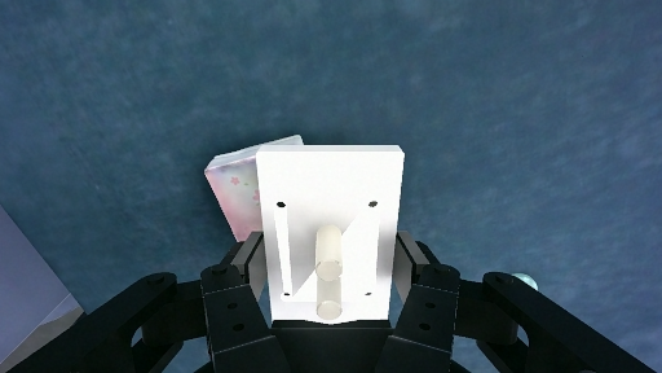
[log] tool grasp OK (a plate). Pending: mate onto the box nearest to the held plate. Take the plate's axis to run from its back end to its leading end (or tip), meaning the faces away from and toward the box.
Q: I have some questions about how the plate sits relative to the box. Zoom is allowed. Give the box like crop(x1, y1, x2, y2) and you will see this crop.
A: crop(110, 3, 480, 373)
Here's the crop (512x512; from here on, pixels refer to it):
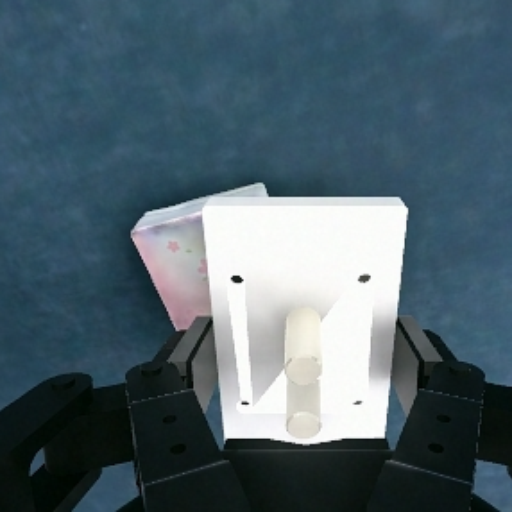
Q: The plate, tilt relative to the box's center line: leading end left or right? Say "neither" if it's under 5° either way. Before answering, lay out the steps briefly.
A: Leading end at [304, 331]
30 mm back along its center line: [305, 390]
If it were straight, that would be at [306, 391]
The difference has a component of 1.7 px left
At about 3.43 px/mm, that's 1.7 / 3.43 = 0.5 mm
Its back end leans asin(0.5 / 30) = 1° that way, so its leading end points right
So: neither
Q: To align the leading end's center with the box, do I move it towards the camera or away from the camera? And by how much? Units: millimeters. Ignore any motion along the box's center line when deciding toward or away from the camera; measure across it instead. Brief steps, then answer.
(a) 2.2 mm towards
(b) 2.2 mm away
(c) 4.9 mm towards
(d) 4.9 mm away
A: Leading end at [304, 331], box at [227, 298]
Gap along the axis ≈ 24.8 mm
Pushed straight on, it lands at [303, 296]
Its miss has a component of 10.5 px towards the camera
Scale that way ≈ 2.15 px/mm
Offset = 10.5 / 2.15 = 4.9 mm
So: d
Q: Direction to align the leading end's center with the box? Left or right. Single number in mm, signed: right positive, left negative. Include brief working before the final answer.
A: Leading end at [304, 331], box at [227, 298]
Gap along the axis ≈ 24.8 mm
Pushed straight on, it lands at [303, 296]
Its miss has a component of 74.9 px right
Scale that way ≈ 2.49 px/mm
Offset = 74.9 / 2.49 = 30.1 mm
So: -30.1
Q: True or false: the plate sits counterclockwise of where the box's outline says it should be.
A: False.
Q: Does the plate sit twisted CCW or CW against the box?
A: It sits twisted 16° CW.
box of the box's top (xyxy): [127, 196, 314, 382]
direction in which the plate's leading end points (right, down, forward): [-0.01, -0.41, 0.91]
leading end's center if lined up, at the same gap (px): [217, 334]
